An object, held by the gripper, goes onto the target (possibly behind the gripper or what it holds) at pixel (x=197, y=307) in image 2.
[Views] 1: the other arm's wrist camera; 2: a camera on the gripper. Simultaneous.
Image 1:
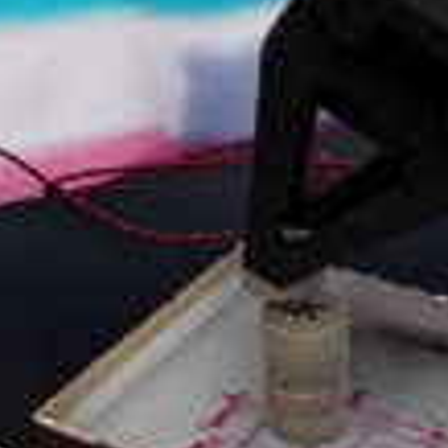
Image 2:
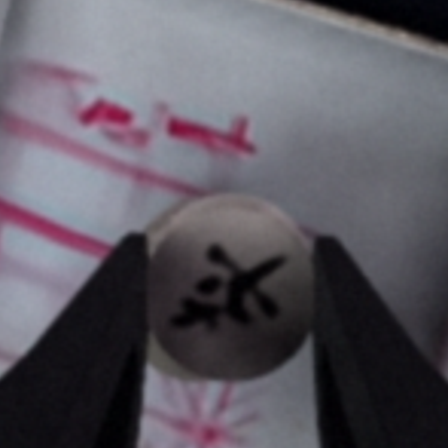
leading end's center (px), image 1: (283, 278)
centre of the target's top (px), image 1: (304, 308)
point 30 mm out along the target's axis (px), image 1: (305, 219)
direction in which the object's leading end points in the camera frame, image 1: [-0.02, 0.84, 0.55]
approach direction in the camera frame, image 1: [0.00, 0.84, 0.54]
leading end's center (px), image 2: (231, 273)
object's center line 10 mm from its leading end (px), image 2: (230, 294)
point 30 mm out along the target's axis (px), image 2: (183, 387)
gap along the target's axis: 6 mm
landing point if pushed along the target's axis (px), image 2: (232, 262)
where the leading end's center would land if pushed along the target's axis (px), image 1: (283, 295)
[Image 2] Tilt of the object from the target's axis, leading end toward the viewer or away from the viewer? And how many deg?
1° toward
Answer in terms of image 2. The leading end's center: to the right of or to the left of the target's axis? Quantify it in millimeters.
5 mm right
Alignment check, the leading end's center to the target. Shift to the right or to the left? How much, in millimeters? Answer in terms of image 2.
5 mm left
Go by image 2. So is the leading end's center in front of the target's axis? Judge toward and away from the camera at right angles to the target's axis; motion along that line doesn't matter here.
yes
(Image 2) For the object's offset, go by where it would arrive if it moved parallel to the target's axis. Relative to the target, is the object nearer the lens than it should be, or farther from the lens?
Nearer
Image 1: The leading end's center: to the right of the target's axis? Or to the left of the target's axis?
left
